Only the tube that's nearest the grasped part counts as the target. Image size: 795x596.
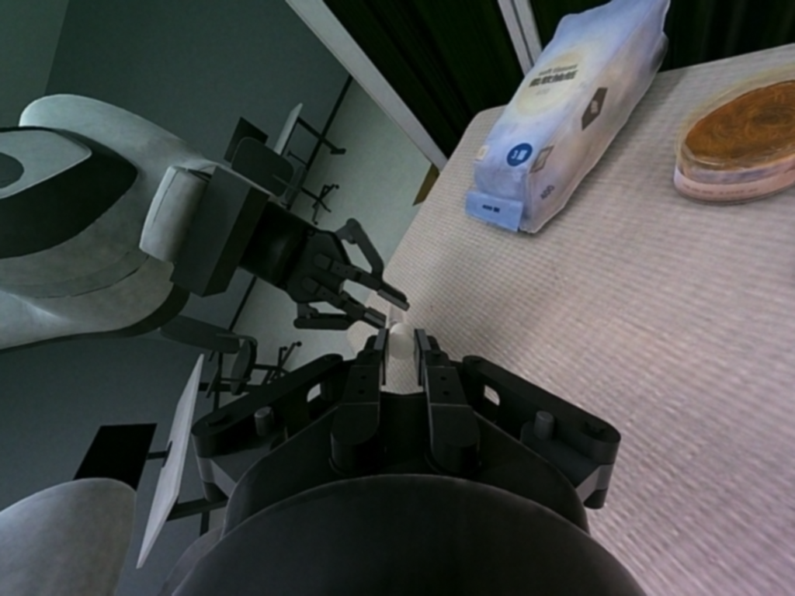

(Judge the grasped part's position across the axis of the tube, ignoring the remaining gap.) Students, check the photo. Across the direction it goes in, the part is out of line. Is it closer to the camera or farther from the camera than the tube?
Closer
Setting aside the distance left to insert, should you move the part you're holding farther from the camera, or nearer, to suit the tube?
Farther
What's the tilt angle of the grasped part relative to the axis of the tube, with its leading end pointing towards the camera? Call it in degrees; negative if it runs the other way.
-1
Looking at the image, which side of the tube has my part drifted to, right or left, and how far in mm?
Right, 3.6 mm
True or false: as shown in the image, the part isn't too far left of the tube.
True
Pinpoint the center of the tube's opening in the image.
(396, 330)
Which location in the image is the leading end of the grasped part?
(400, 332)
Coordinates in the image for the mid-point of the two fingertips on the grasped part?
(401, 345)
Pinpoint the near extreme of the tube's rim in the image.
(396, 320)
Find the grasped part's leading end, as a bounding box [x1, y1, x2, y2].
[390, 322, 411, 341]
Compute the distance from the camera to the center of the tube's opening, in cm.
20.4 cm
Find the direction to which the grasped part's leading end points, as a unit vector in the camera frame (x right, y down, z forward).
[0.01, -0.18, 0.98]
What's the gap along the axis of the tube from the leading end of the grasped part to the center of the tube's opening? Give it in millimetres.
Can't tell exactly from this far: roughly 0 to 22 mm. A closer look would help.
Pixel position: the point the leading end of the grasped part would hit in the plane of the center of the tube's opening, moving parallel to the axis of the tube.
(400, 325)
